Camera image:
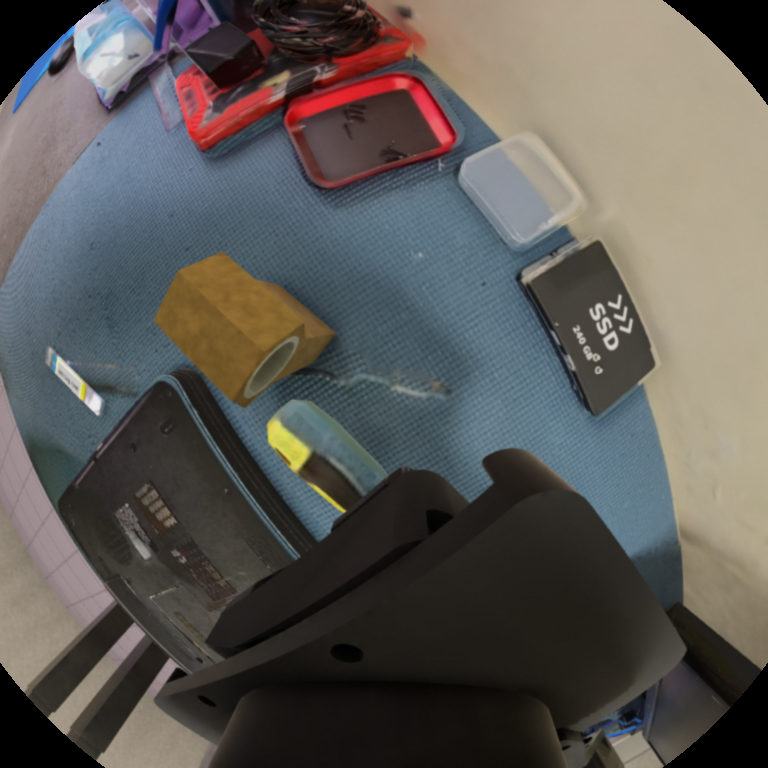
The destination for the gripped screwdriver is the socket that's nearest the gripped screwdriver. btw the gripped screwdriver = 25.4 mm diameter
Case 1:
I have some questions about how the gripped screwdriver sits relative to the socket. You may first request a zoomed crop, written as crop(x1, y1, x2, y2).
crop(190, 280, 480, 570)
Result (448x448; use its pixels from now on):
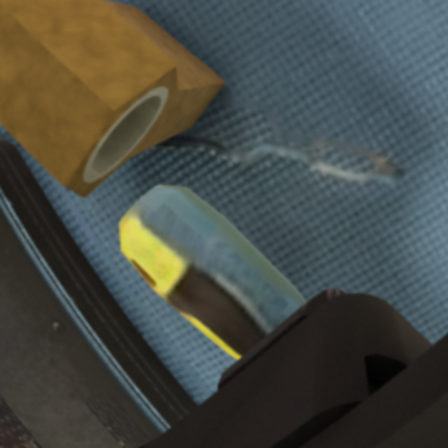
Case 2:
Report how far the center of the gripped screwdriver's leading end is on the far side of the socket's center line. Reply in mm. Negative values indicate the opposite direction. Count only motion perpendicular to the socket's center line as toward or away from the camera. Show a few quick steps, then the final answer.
Leading end at (136, 202), socket at (126, 135)
Gap along the axis ≈ 14.1 mm
Pushed straight in, it lands at (94, 164)
Its miss has a component of 5.1 px toward the camera
Scale that way ≈ 0.98 px/mm
Offset = 5.1 / 0.98 = 5.2 mm
Answer: -5.2
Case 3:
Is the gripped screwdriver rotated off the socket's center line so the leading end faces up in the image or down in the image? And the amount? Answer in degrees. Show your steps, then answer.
Leading end at (136, 202)
30 mm back along its center line: (224, 287)
If it were straight, that would be at (229, 281)
The difference has a component of 7.8 px down in the image
At about 4.05 px/mm, that's 7.8 / 4.05 = 1.9 mm
Its back end leans asin(1.9 / 30) = 4° that way, so its leading end points up in the image
Answer: 4 degrees up
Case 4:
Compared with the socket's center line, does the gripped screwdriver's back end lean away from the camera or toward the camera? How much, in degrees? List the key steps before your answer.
If it were straight, the gripped screwdriver would be seen about 81° from end-on
It's seen about 83° from end-on
Its back end leans 83 - 81 = 2° away from the camera, so its leading end points toward the camera
Answer: 2 degrees away
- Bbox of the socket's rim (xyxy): [91, 95, 161, 174]
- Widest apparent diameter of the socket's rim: 102 px
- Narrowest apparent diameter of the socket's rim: 26 px
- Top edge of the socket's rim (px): (161, 96)
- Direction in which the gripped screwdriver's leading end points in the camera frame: [-0.72, -0.69, -0.04]
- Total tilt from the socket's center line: 4 degrees
